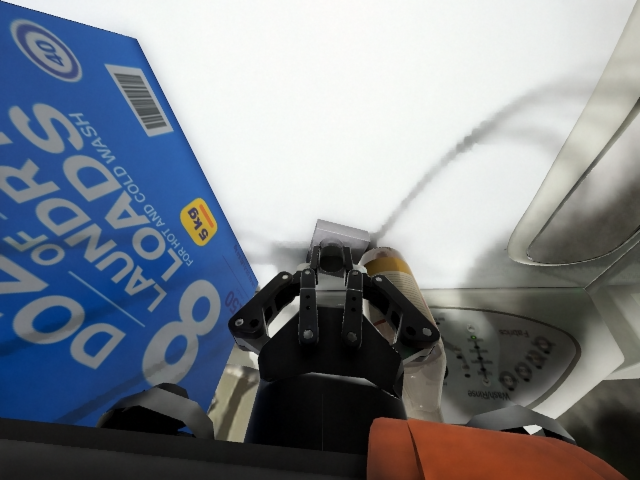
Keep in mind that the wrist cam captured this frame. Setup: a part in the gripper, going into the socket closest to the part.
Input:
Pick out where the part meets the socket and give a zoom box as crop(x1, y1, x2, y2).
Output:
crop(280, 200, 380, 300)
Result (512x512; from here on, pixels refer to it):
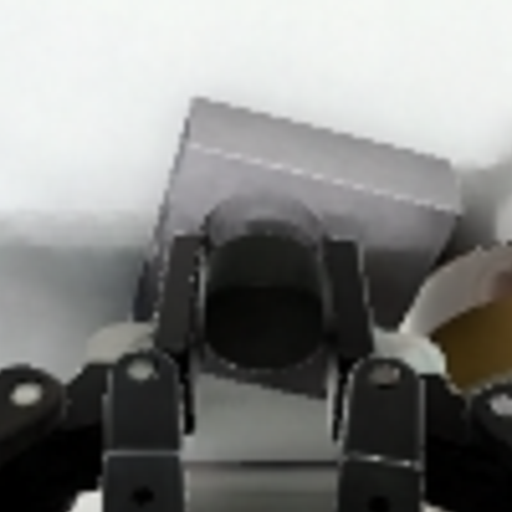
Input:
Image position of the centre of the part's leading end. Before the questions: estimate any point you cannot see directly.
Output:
(263, 281)
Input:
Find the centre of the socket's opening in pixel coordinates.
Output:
(262, 242)
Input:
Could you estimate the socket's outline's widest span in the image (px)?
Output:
126 px
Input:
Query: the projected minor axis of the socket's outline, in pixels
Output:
97 px
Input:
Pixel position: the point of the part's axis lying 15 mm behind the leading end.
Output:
(262, 331)
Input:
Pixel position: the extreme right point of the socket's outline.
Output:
(326, 243)
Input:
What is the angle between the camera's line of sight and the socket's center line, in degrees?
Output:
39.8°
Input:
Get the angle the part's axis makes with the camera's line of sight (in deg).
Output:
44.0°
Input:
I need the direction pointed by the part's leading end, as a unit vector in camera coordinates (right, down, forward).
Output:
[0.06, -0.64, 0.77]
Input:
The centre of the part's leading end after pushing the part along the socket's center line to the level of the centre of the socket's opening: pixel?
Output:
(264, 234)
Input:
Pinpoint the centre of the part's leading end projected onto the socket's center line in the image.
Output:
(261, 288)
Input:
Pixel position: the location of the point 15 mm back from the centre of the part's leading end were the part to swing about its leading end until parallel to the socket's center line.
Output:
(262, 329)
